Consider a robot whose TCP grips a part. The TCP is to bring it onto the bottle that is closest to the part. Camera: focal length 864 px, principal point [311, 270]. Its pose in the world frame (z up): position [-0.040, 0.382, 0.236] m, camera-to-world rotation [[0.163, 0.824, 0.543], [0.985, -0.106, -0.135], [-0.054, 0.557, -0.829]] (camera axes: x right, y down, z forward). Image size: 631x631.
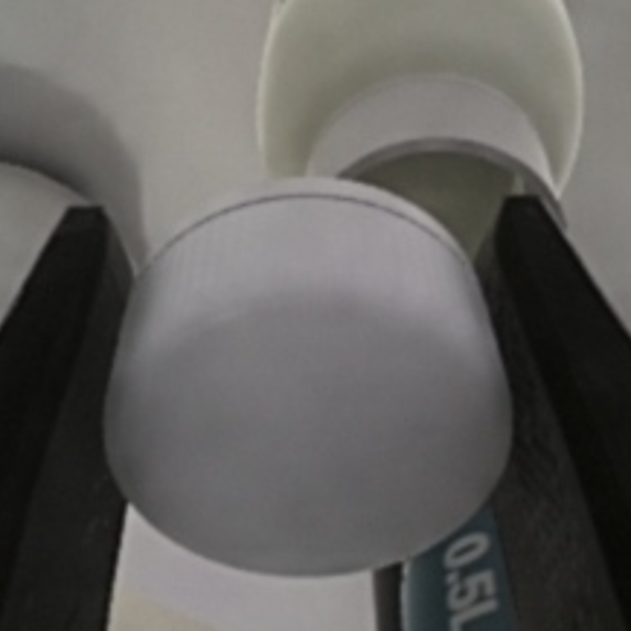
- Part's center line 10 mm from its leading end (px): [307, 397]
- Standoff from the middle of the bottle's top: 16.5 mm
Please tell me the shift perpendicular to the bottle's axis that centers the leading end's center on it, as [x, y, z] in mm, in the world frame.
[2.6, 14.5, 0.0]
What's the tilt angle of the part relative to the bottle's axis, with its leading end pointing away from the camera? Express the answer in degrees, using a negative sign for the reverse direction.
+1
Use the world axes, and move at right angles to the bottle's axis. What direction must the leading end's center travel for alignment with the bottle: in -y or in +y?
+y
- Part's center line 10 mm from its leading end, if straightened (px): [300, 399]
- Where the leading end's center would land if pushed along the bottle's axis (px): [313, 254]
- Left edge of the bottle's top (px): [297, 261]
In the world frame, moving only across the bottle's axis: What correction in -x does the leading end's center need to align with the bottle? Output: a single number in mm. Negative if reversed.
-2.6
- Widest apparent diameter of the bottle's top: 270 px
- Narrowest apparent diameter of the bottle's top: 224 px
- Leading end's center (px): [306, 336]
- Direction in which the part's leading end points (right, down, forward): [-0.02, -0.54, 0.84]
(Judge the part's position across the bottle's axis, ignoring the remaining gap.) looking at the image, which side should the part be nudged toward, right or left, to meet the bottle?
right
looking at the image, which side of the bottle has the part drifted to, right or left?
left
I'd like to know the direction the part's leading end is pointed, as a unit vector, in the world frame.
[0.01, -0.08, -1.00]
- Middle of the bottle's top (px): [432, 259]
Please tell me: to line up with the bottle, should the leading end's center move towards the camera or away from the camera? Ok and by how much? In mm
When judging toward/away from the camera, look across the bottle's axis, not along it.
0.9 mm away
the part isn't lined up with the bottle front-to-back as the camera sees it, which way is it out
forward, toward the camera
